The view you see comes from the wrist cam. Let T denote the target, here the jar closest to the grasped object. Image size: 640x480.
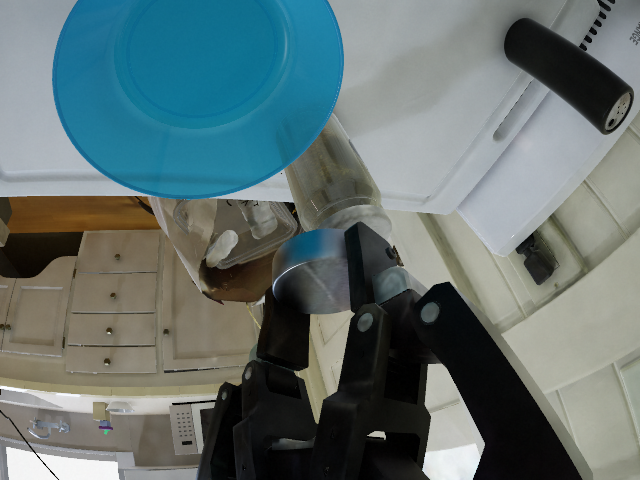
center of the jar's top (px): (354, 242)
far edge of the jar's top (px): (359, 260)
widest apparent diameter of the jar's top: 83 px
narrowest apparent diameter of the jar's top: 43 px
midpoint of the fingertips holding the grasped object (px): (325, 263)
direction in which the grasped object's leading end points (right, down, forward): [-0.08, -0.76, 0.65]
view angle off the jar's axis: 59°
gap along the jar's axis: 8 mm
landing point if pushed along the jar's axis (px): (319, 248)
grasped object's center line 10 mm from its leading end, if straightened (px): (331, 282)

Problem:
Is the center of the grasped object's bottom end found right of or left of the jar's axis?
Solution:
left

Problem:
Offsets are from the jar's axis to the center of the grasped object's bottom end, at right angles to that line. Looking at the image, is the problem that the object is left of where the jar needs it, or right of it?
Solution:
It's left of it.

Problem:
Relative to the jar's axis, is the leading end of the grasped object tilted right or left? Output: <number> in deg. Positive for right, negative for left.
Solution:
9

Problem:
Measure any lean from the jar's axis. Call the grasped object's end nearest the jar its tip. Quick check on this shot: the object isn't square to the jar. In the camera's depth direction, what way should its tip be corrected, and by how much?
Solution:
Toward the camera, 8°

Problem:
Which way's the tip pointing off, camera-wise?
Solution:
Away from the camera.

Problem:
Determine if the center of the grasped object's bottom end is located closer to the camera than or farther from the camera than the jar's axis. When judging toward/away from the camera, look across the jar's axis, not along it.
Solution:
closer
